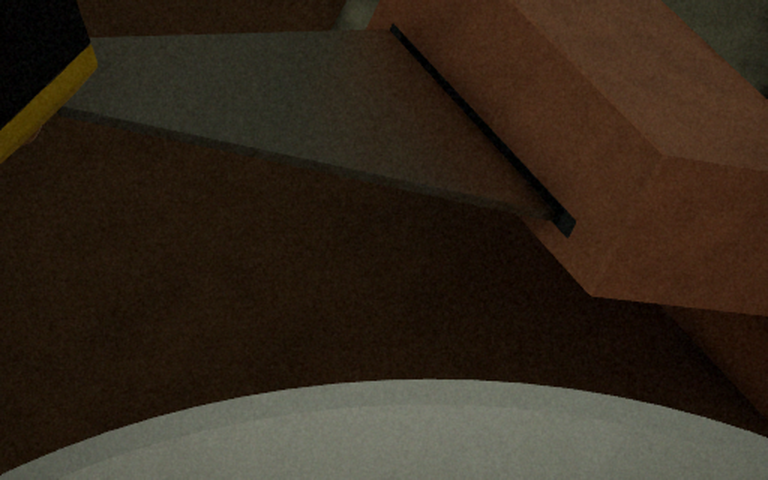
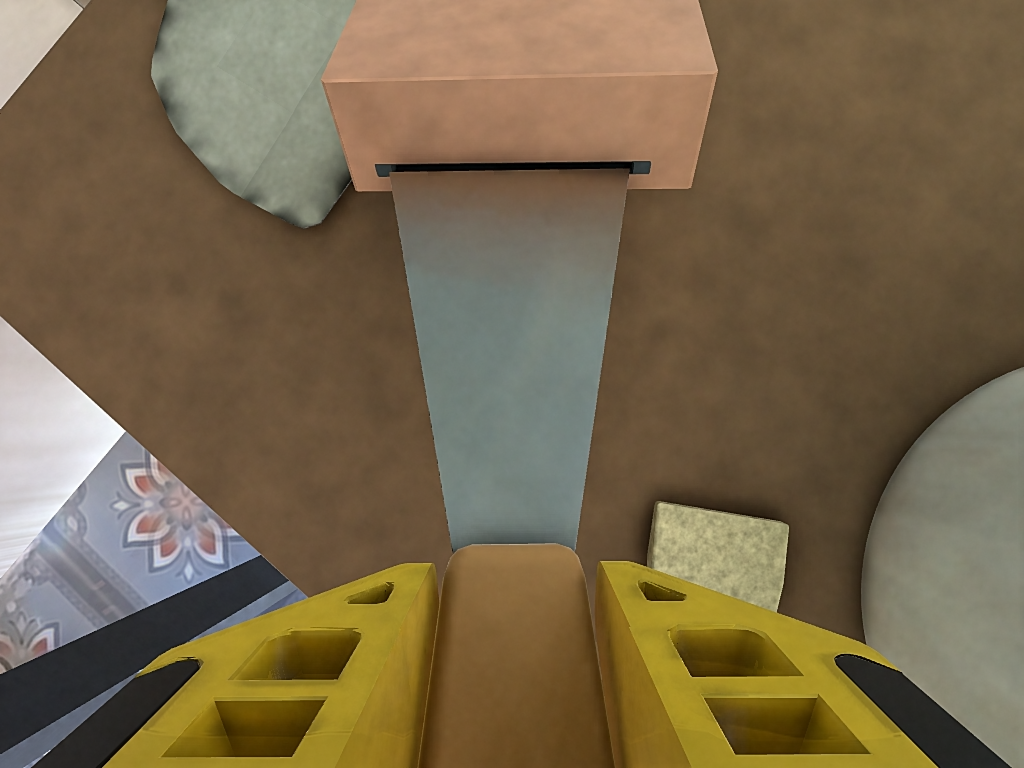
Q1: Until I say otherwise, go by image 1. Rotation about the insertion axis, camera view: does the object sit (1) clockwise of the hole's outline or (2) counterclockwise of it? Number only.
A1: 1

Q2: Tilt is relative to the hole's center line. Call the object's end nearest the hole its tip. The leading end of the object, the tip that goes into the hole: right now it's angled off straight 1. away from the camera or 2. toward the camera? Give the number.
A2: 1

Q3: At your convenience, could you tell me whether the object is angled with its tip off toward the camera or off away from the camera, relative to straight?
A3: Away

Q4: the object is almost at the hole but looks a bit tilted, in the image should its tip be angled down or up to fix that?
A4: its tip should be angled down.

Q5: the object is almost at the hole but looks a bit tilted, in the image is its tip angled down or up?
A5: its tip is angled up.
